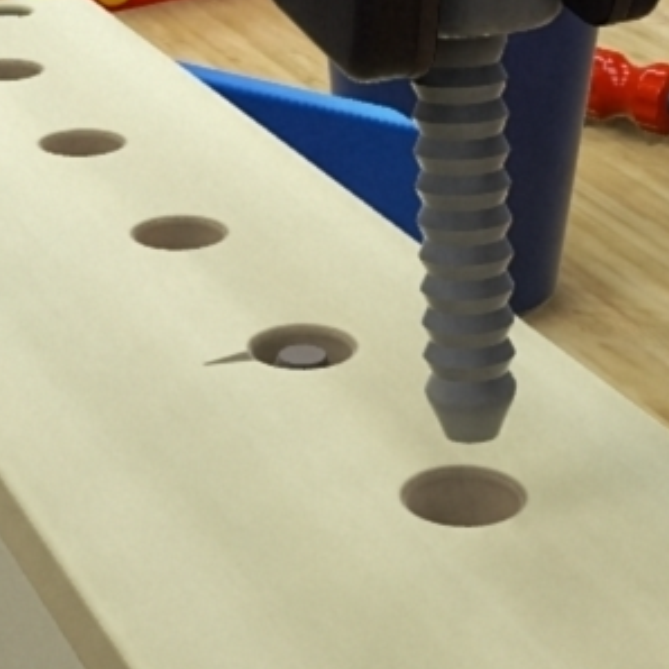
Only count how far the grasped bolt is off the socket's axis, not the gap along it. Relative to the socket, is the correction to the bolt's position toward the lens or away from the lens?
Away from the lens
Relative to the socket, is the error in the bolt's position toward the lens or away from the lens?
Toward the lens
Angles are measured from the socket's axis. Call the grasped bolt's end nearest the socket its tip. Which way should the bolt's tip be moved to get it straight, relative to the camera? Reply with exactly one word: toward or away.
away
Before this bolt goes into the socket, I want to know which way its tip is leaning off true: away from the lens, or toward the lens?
Toward the lens
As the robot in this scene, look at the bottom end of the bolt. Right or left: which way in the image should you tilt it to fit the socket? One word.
left
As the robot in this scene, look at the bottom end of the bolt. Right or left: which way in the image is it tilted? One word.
right
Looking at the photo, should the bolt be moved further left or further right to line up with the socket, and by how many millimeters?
Further left, 0.7 mm
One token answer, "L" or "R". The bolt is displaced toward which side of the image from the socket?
R
